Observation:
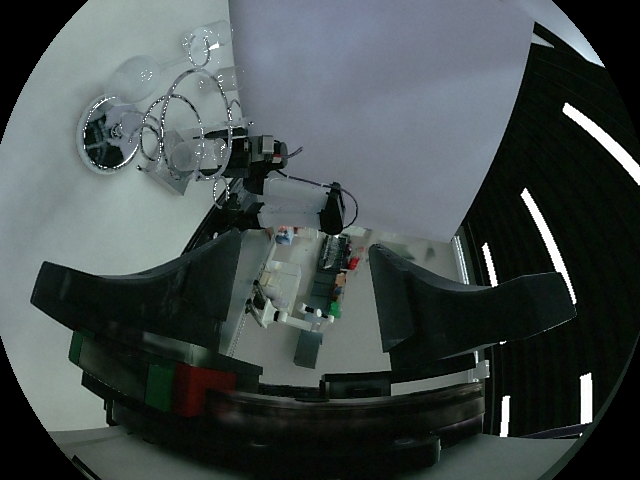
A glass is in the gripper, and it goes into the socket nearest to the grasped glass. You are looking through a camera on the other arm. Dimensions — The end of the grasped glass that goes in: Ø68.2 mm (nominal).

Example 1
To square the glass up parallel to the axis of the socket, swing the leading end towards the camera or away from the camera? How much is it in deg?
Towards, 3 degrees
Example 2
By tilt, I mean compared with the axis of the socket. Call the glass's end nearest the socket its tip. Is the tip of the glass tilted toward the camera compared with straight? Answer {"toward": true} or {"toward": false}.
{"toward": false}
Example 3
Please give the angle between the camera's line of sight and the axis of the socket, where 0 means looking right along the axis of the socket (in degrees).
46 degrees
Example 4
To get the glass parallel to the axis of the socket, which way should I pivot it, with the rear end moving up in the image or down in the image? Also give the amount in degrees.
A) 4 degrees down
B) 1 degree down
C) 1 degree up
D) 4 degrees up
A
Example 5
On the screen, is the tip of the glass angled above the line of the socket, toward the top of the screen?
No
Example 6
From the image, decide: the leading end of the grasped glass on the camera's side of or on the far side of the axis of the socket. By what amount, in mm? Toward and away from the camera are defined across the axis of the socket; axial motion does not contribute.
Can't tell exactly from this view: probably between 3.0 mm to the camera's side and 12.0 mm to the far side. A closer look or another angle would help.
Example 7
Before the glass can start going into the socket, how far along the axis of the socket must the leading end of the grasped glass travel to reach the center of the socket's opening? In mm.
Hard to tell from this far: about 0 to 15 mm. A closer look would settle it.
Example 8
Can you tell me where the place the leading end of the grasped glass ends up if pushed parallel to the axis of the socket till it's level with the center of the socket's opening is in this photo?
(181, 156)
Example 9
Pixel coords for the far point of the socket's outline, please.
(188, 163)
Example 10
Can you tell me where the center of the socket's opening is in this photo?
(179, 164)
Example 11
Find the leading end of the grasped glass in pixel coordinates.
(182, 156)
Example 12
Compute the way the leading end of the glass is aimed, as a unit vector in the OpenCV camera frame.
[-0.98, -0.09, 0.19]
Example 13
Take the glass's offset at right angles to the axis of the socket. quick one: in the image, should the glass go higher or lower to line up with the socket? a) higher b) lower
b
